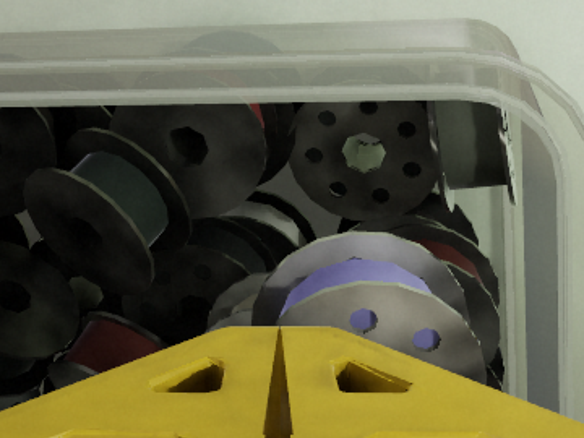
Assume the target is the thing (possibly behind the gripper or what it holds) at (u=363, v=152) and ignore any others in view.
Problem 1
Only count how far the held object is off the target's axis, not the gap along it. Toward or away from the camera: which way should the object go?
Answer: Away from the camera
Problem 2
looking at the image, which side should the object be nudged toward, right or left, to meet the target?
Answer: left
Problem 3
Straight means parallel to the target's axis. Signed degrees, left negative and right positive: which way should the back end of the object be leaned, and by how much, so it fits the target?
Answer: -11°
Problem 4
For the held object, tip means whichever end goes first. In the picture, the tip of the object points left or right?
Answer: left
